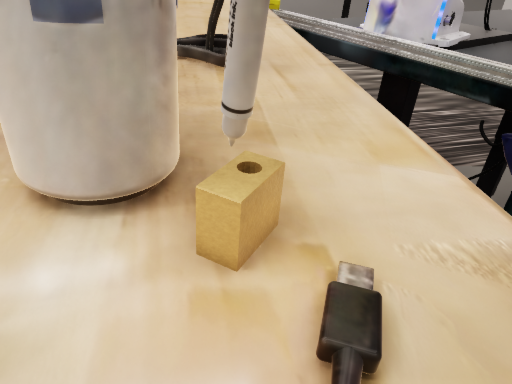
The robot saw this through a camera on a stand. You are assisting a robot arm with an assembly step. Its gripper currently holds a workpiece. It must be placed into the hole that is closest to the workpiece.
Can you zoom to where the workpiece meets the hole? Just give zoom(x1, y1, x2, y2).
zoom(160, 80, 310, 230)
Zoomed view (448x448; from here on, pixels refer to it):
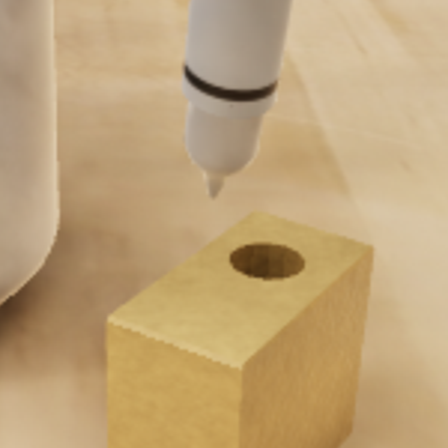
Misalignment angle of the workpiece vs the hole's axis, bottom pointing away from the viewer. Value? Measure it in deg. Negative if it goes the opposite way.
13
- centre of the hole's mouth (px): (267, 260)
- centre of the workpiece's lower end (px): (212, 196)
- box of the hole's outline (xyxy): [229, 243, 305, 279]
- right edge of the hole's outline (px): (306, 263)
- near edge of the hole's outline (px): (267, 279)
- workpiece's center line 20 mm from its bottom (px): (234, 50)
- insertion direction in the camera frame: [-0.07, 0.85, 0.53]
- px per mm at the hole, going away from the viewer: 3.9
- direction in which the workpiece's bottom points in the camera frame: [-0.16, 0.70, 0.69]
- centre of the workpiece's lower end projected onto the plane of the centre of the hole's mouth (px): (210, 256)
